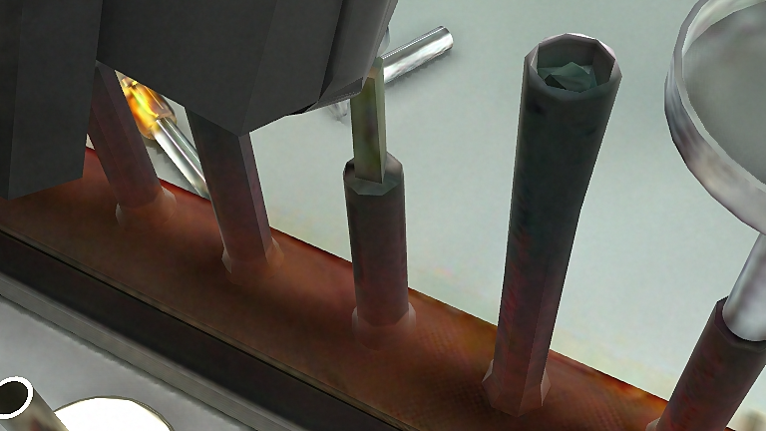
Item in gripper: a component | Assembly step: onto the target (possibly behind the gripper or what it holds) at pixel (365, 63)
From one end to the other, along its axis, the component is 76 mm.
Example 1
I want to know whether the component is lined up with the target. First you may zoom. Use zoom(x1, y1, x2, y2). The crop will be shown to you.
zoom(320, 0, 420, 100)
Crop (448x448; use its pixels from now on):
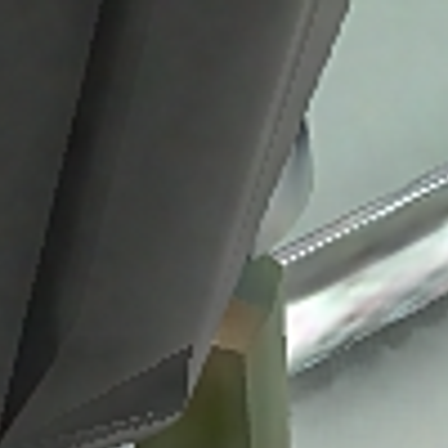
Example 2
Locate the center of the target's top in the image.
(202, 284)
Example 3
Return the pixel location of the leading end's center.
(188, 181)
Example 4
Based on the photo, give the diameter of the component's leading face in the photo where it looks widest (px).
253 px
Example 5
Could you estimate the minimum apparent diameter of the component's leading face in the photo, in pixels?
190 px
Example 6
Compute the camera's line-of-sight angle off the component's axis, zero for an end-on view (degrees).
42°
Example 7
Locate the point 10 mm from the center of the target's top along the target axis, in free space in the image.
(188, 133)
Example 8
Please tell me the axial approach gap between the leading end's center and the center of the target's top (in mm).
7.4 mm
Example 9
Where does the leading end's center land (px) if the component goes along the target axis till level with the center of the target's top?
(199, 291)
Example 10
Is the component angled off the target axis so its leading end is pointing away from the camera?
yes
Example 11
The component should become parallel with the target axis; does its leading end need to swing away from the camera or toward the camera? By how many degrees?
toward, 6°
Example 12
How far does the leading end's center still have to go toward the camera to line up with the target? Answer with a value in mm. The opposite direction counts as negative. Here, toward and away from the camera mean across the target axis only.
-0.5
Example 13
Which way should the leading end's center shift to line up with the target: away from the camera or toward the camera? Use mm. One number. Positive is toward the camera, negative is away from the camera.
-0.5
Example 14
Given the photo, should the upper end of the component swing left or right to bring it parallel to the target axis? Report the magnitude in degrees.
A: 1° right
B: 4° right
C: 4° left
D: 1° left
B
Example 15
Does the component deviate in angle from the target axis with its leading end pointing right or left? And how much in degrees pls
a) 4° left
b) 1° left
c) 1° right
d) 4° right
d
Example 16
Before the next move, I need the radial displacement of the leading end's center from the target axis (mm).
0.6 mm
